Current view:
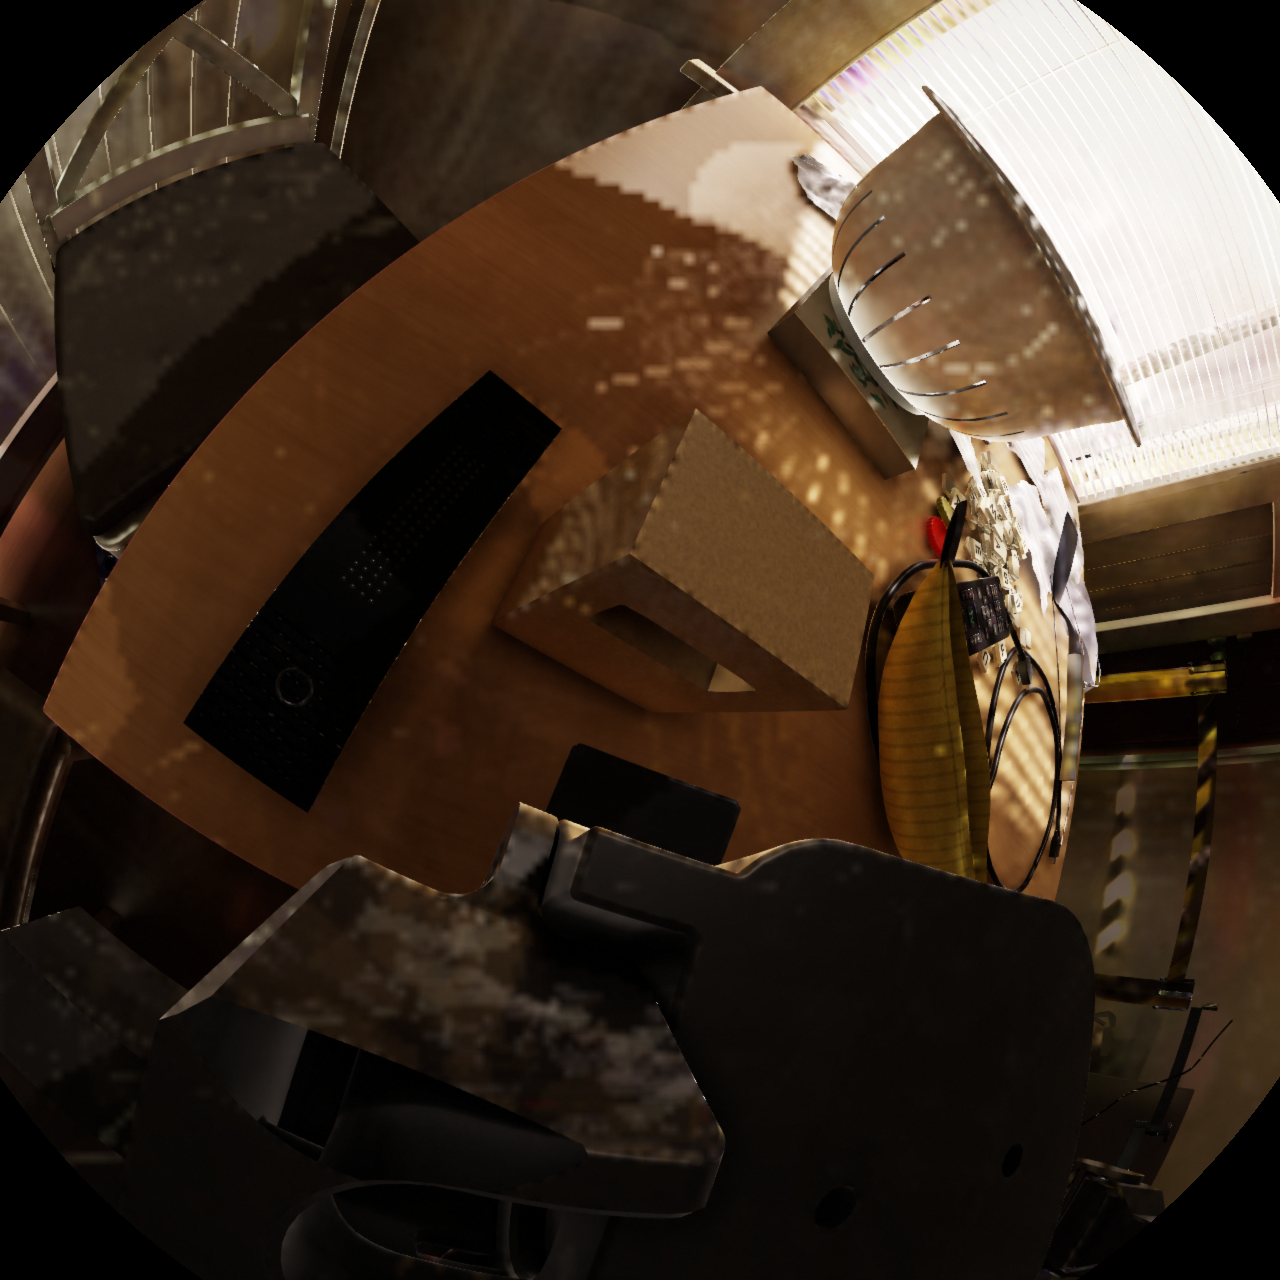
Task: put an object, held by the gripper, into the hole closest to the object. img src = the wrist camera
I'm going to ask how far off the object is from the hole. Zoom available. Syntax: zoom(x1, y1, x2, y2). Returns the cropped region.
zoom(530, 530, 880, 880)
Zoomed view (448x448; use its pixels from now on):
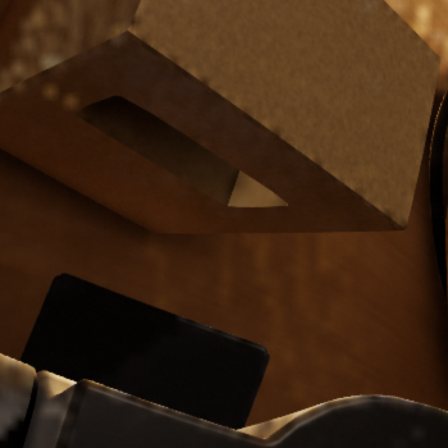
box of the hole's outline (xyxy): [68, 93, 293, 208]
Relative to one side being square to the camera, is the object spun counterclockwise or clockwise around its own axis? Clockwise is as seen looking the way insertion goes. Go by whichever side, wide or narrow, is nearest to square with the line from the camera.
counterclockwise
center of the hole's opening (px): (183, 159)
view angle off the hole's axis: 70 degrees
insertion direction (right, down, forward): [0.35, -0.87, 0.34]
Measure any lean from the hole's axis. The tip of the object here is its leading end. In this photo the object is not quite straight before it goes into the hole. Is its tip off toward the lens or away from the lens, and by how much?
Toward the lens, 3°
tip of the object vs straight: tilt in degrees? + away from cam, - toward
-3°
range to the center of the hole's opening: 14.5 cm
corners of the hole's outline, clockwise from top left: (68, 111), (120, 93), (293, 205), (230, 208)
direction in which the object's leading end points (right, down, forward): [0.36, -0.89, 0.29]
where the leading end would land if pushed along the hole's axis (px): (216, 170)
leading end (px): (164, 313)
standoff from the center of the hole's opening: 32.1 mm
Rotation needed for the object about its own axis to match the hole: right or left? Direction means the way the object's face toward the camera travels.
right
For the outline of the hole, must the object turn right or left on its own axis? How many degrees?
right, 38 degrees
